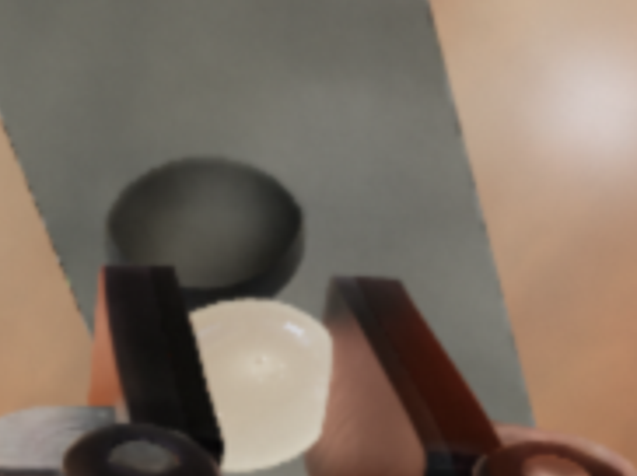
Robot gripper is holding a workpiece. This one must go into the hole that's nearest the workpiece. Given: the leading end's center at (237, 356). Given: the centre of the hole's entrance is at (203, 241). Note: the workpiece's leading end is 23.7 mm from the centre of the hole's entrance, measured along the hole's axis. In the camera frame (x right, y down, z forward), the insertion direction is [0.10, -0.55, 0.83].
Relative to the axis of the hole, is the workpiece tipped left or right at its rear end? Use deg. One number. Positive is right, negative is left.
6
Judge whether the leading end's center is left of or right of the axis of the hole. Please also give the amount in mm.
right, 3 mm
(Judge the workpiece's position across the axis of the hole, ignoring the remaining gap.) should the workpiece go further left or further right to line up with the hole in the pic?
further left
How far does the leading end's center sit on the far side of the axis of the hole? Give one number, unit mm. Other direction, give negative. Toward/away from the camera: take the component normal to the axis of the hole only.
-2
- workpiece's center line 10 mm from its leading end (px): (250, 429)
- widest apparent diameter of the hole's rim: 203 px
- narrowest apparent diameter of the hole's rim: 161 px
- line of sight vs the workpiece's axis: 44 deg
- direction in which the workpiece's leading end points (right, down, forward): [-0.01, -0.62, 0.79]
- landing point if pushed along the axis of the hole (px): (232, 223)
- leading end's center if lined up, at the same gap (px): (205, 374)
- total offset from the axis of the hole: 4 mm
